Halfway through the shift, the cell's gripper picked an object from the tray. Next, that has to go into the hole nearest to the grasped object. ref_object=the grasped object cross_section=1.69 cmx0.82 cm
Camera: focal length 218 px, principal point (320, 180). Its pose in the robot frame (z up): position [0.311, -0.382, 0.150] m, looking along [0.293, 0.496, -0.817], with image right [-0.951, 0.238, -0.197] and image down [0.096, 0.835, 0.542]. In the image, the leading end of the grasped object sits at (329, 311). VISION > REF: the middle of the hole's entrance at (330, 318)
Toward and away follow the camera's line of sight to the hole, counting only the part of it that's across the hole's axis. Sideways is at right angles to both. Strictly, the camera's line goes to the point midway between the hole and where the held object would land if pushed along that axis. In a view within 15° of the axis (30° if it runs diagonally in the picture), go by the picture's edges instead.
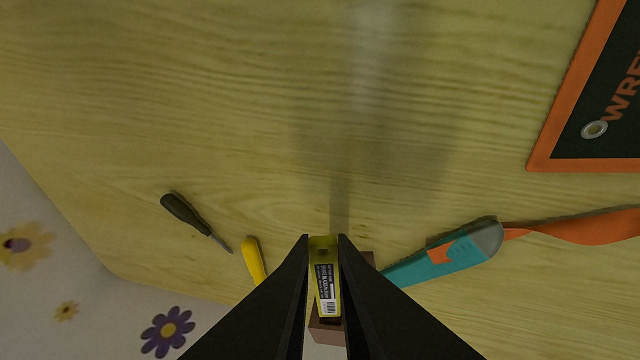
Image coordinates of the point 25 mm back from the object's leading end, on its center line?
(328, 299)
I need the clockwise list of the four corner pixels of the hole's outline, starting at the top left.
(321, 311), (342, 313), (341, 326), (318, 323)
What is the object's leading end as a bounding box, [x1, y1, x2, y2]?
[319, 305, 340, 317]
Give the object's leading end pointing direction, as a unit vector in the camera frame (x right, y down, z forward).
[0.07, 0.74, 0.67]
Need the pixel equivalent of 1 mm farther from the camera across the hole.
1.3
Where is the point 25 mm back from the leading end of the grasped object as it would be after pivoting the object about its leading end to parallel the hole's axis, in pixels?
(322, 293)
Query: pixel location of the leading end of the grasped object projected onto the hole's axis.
(329, 316)
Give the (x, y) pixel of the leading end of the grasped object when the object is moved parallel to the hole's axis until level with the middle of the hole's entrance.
(330, 313)
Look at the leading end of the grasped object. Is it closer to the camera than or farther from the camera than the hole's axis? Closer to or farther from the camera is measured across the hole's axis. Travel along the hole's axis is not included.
farther
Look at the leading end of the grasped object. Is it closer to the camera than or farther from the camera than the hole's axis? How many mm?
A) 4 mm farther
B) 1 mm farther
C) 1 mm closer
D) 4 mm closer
A
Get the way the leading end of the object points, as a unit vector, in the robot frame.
[0.20, 0.97, -0.15]
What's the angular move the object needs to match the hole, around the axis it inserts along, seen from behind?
11 degrees clockwise
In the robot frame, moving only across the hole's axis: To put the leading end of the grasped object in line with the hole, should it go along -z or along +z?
+z
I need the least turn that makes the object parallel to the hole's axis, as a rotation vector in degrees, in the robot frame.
[9, 0, 12]
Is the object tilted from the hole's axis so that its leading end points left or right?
left
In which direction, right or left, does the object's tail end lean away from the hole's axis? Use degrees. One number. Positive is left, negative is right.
-5
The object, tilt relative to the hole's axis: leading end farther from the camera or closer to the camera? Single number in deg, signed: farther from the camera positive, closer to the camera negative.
14
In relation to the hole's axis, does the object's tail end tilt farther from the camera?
no
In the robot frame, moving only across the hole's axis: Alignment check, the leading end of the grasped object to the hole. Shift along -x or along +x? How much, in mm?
1 mm -x
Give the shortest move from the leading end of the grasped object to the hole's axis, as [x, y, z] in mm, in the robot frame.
[-0.8, 0.0, 4.0]
